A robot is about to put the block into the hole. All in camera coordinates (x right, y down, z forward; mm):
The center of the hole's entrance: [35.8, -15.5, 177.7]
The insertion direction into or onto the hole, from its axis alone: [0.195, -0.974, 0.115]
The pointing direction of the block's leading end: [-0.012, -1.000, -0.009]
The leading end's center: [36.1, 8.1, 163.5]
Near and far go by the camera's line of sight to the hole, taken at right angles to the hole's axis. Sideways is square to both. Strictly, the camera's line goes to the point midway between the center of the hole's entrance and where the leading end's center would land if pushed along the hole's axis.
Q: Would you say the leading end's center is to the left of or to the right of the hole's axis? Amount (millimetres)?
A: Right, 7.2 mm
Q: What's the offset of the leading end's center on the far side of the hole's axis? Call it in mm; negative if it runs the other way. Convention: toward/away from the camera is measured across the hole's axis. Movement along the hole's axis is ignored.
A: -10.2
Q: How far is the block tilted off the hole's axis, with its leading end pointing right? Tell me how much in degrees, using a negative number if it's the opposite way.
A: -10.3
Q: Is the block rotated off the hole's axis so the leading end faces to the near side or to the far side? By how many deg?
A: Near side, 9.4 deg
